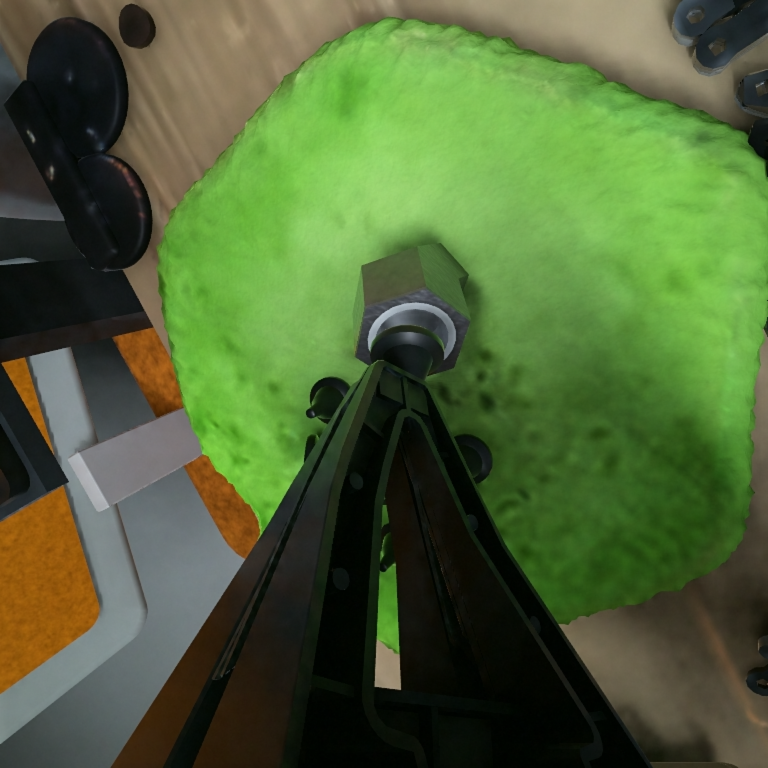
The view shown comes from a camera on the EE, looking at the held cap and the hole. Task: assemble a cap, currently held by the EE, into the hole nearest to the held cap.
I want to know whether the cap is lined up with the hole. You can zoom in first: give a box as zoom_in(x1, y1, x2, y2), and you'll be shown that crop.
zoom_in(310, 230, 500, 420)
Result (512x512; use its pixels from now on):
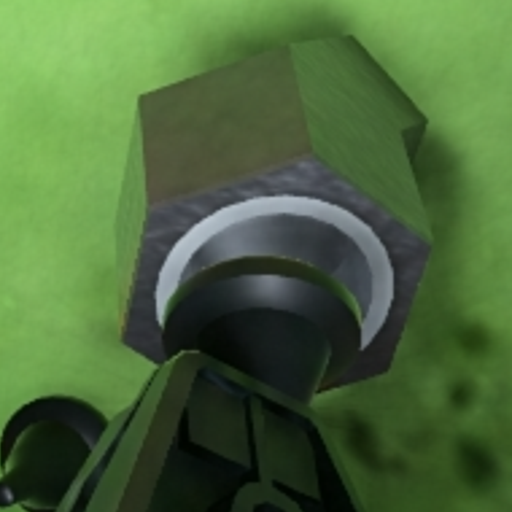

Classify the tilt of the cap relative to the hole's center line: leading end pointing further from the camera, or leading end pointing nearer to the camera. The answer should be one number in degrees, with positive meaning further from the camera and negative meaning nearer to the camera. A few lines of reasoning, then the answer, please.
Leading end at [261, 314]
10 mm back along its center line: [261, 416]
If it were straight, that would be at [274, 396]
The difference has a component of 19.6 px further from the camera
At about 9.92 px/mm, that's 19.6 / 9.92 = 2.0 mm
Its rear end leans asin(2.0 / 10) = 12° that way, so its leading end points nearer to the camera
Answer: -12

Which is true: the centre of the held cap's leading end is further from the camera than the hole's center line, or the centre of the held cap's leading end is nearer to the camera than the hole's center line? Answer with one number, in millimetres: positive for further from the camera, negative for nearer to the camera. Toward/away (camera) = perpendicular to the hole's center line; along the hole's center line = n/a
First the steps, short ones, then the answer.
Leading end at [261, 314], hole at [274, 296]
Gap along the axis ≈ 11.1 mm
Pushed straight in, it lands at [249, 234]
Its miss has a component of 64.7 px nearer to the camera
Scale that way ≈ 9.34 px/mm
Offset = 64.7 / 9.34 = 6.9 mm
Answer: -6.9

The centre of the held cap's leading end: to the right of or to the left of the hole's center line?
left

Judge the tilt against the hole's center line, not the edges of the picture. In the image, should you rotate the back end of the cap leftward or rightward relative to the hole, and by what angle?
Rightward, 7°

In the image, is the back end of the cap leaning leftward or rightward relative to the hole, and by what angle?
Leftward, 7°

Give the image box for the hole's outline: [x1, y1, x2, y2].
[175, 213, 372, 372]

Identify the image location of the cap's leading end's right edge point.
[361, 307]

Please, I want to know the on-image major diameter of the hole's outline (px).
199

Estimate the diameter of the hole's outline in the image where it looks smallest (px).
157

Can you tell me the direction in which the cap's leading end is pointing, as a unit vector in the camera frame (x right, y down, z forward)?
[0.03, -0.81, 0.59]
